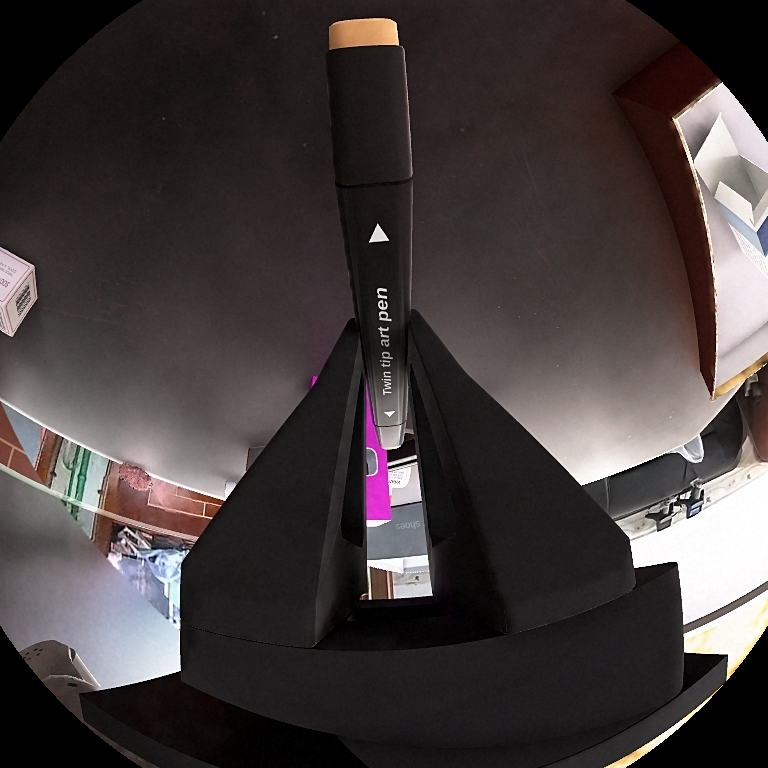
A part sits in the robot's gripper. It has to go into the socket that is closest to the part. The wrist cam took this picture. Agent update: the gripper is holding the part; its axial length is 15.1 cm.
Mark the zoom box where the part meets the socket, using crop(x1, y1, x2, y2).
crop(310, 360, 480, 530)
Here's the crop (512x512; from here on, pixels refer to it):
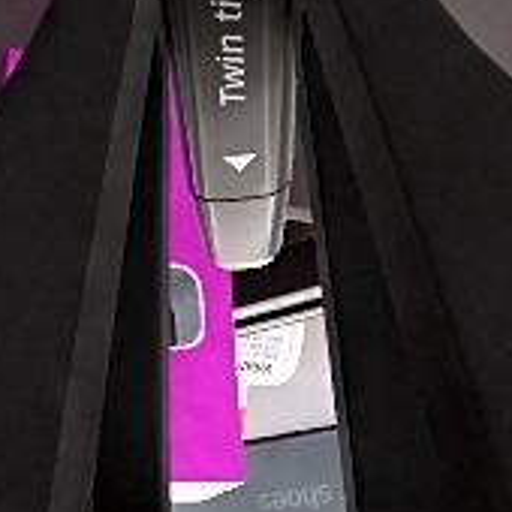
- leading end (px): (242, 240)
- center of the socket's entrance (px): (159, 305)
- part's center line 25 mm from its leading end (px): (237, 168)
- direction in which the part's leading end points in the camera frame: [0.04, 0.55, 0.83]
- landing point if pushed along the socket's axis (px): (182, 307)
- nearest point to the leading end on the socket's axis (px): (215, 238)
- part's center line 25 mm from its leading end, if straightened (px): (302, 171)

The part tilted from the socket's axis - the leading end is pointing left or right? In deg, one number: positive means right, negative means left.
+21

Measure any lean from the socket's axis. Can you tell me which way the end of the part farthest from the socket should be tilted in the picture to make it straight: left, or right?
Right
